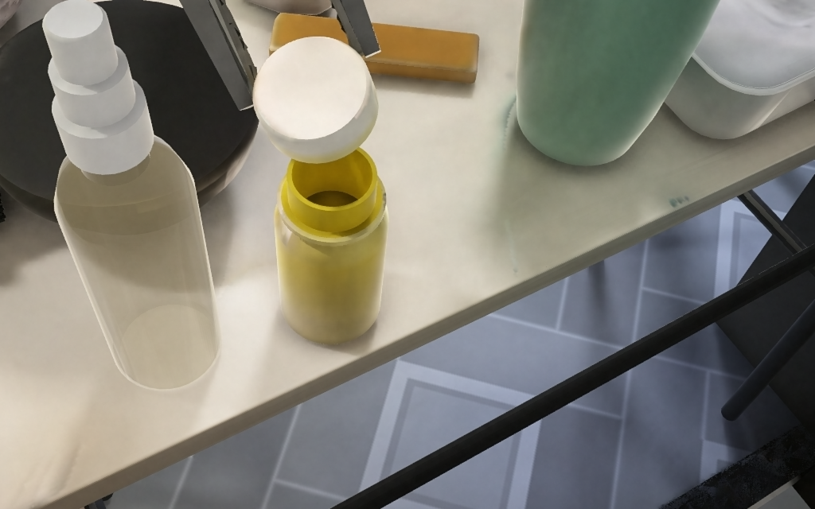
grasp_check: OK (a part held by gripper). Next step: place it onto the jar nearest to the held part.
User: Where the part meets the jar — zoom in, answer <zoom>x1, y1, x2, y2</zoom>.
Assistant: <zoom>170, 0, 440, 270</zoom>
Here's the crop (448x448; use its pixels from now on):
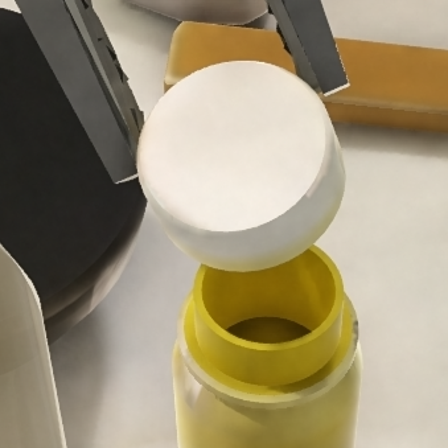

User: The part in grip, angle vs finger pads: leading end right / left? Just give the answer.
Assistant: Left

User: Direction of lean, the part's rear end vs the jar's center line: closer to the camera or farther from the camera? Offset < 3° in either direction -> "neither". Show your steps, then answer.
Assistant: Leading end at [250, 185]
10 mm back along its center line: [237, 156]
If it were straight, that would be at [250, 141]
The difference has a component of 12.6 px closer to the camera
At about 4.74 px/mm, that's 12.6 / 4.74 = 2.7 mm
Its rear end leans asin(2.7 / 10) = 16° that way, so its leading end points farther from the camera
Final answer: Closer

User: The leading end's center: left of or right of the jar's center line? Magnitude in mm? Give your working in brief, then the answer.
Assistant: Leading end at [250, 185], jar at [268, 289]
Gap along the axis ≈ 22.3 mm
Pushed straight on, it lands at [251, 272]
Its miss has a component of 18.1 px left
Scale that way ≈ 5.8 px/mm
Offset = 18.1 / 5.8 = 3.1 mm
Final answer: Left, 3.1 mm

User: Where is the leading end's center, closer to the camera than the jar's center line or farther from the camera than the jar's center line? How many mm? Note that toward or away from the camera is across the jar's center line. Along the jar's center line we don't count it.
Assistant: Farther, 3.8 mm
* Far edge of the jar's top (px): [269, 231]
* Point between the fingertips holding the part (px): [232, 127]
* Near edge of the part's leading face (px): [255, 274]
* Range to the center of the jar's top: 27.1 cm
